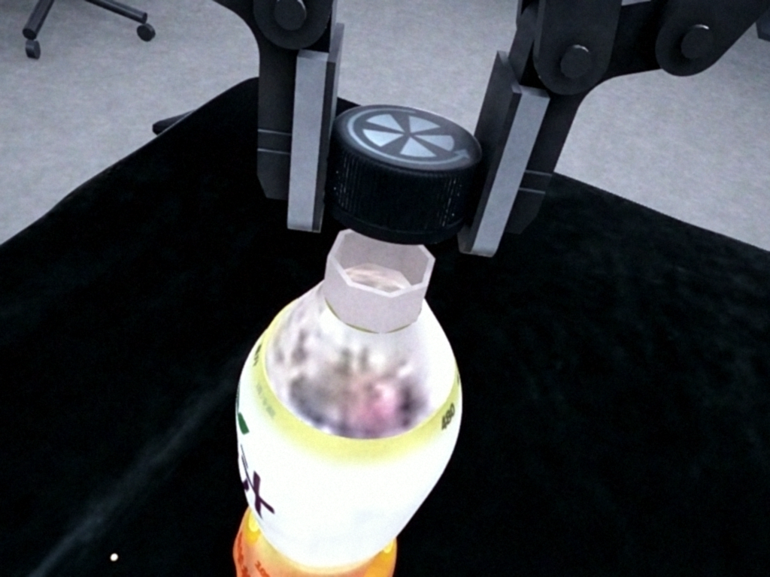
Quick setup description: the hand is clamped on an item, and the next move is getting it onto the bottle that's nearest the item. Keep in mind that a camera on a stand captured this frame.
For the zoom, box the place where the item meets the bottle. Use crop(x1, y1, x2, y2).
crop(290, 110, 520, 340)
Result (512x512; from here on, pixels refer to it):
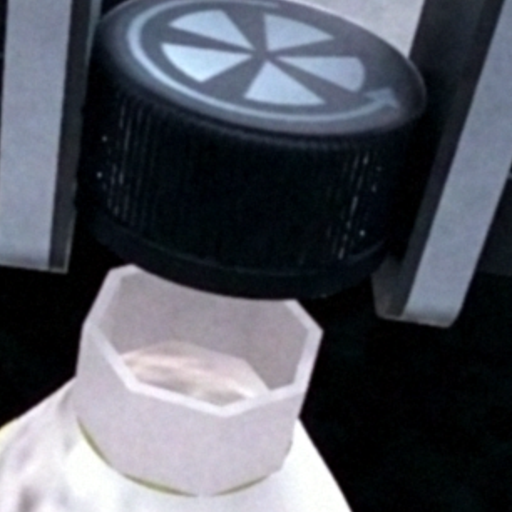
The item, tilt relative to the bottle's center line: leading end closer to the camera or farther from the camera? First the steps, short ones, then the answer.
Leading end at x=232, y=207
10 mm back along its center line: x=251, y=115
If it were straight, that would be at x=251, y=121
The difference has a component of 6.3 px farther from the camera
At about 5.91 px/mm, that's 6.3 / 5.91 = 1.1 mm
Its tail end leans asin(1.1 / 10) = 6° that way, so its leading end points closer to the camera
=> closer
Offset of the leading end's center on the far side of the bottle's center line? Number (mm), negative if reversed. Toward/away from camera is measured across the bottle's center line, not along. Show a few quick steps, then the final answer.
Leading end at x=232, y=207, bottle at x=205, y=328
Gap along the axis ≈ 16.4 mm
Pushed straight on, it lands at x=204, y=329
Its miss has a component of 1.3 px closer to the camera
Scale that way ≈ 6.24 px/mm
Offset = 1.3 / 6.24 = 0.2 mm
=> -0.2
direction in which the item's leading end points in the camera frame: [-0.17, 0.77, 0.62]
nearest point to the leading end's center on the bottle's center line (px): x=232, y=206
